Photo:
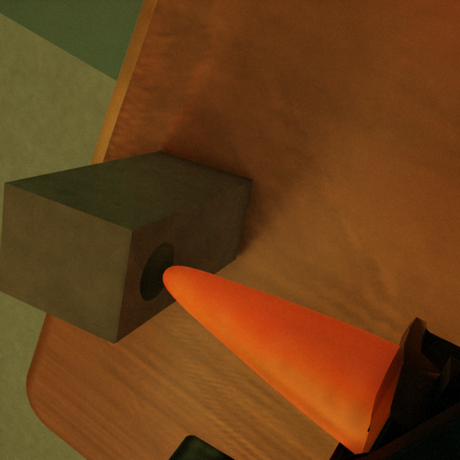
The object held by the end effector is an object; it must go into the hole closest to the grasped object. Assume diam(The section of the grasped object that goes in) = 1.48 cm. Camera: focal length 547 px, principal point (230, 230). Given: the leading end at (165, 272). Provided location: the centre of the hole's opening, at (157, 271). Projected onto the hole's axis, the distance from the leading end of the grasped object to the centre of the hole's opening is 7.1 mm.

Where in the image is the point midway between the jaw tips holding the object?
(425, 402)
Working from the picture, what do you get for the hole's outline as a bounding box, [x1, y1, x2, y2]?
[140, 242, 174, 300]
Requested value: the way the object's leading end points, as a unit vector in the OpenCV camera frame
[-0.83, -0.45, 0.33]
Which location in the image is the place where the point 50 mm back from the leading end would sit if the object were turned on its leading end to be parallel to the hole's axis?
(337, 340)
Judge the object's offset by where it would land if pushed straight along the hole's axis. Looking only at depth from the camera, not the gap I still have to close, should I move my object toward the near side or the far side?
Toward the far side.
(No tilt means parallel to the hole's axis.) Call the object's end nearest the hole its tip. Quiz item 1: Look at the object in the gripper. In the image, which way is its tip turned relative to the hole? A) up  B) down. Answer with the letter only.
A
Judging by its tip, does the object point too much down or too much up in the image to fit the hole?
up
